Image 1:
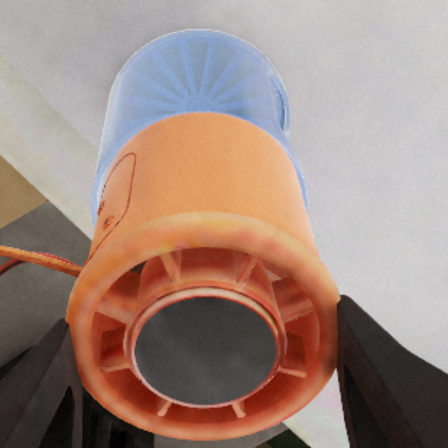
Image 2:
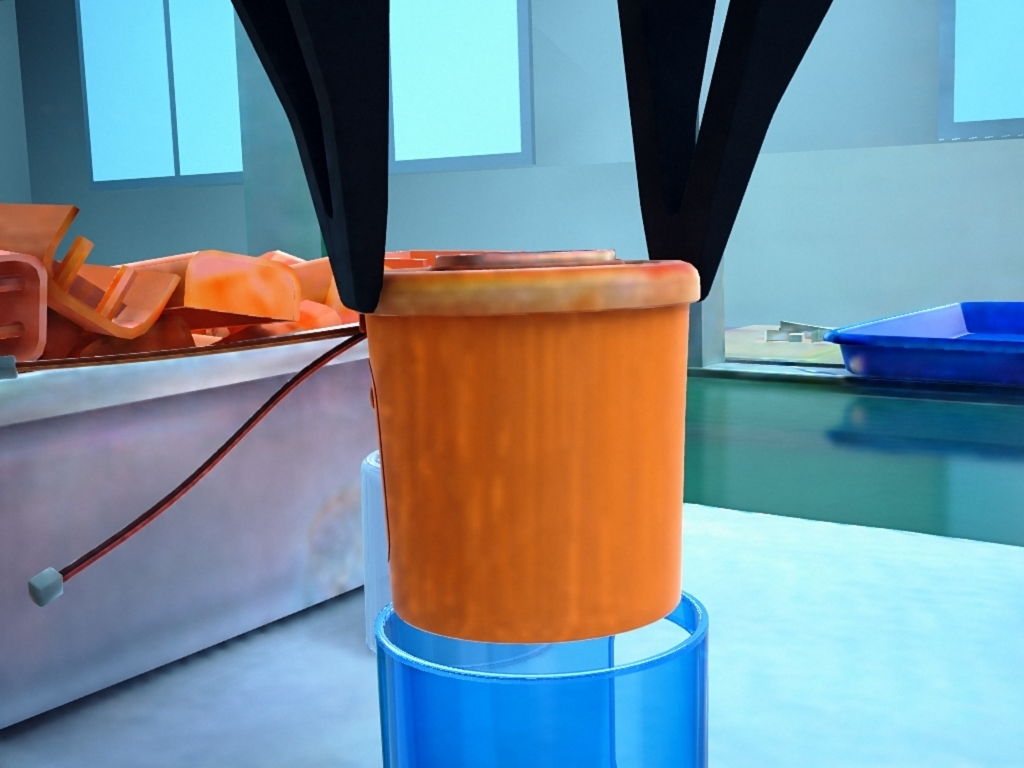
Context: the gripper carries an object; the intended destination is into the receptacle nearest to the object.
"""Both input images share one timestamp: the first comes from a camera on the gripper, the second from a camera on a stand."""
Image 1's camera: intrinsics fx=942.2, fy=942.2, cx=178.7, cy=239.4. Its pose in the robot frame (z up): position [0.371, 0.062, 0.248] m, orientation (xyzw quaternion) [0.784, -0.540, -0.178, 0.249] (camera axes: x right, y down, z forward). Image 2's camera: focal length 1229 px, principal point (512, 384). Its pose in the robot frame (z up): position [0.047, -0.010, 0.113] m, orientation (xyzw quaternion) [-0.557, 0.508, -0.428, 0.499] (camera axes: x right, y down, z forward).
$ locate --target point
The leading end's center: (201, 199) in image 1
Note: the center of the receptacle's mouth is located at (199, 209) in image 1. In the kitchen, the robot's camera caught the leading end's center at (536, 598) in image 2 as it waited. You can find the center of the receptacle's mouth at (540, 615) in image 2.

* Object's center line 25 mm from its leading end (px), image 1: (202, 256)
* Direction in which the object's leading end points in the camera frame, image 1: [0.01, -0.56, 0.83]
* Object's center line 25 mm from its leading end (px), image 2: (531, 455)
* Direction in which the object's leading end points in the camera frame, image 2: [0.03, 0.99, 0.11]
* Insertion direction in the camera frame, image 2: [0.03, 0.99, 0.14]
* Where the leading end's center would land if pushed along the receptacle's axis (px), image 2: (536, 607)
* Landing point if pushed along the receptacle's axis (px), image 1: (201, 195)

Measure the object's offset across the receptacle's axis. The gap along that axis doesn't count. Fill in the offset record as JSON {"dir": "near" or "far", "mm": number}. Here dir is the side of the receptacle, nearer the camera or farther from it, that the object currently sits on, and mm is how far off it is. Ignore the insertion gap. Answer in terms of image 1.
{"dir": "near", "mm": 4.2}

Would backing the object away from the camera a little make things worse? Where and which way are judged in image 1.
No

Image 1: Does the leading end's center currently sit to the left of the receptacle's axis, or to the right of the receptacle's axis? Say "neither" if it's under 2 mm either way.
neither

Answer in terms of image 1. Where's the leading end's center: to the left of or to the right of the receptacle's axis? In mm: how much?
0.5 mm right

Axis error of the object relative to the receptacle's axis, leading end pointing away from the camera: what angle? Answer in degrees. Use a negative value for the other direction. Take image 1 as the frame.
1.4

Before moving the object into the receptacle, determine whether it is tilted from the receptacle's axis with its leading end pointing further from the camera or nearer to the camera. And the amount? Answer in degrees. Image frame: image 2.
1.4° nearer
